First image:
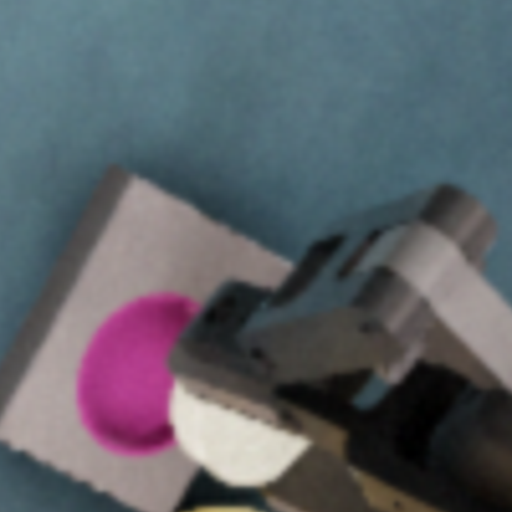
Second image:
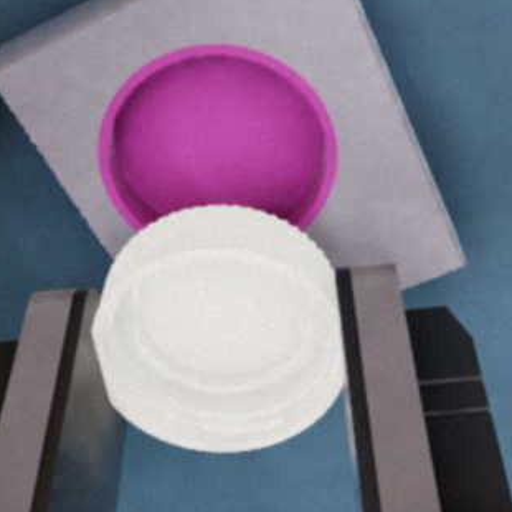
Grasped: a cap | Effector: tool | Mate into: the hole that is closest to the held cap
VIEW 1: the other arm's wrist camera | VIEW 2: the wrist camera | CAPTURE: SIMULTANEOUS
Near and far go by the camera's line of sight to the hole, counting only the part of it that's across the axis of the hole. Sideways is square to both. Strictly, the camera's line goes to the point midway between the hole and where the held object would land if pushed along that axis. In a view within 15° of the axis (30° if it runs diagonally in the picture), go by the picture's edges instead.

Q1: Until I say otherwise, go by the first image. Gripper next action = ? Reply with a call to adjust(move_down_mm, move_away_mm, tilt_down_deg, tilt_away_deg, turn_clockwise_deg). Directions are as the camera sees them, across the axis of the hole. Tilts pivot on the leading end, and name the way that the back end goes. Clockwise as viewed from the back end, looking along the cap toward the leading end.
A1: adjust(6.7, -1.1, 0, -1, 0)
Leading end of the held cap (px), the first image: [234, 390]
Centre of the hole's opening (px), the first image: [150, 375]
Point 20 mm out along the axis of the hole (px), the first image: [197, 408]
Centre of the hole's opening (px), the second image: [217, 161]
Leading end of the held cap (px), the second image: [223, 304]
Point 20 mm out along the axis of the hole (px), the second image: [212, 235]
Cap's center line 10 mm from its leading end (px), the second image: [220, 354]
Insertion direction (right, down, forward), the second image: [0.00, -0.60, 0.80]
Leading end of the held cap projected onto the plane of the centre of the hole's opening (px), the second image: [227, 202]
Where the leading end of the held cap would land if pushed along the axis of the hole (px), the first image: [173, 349]
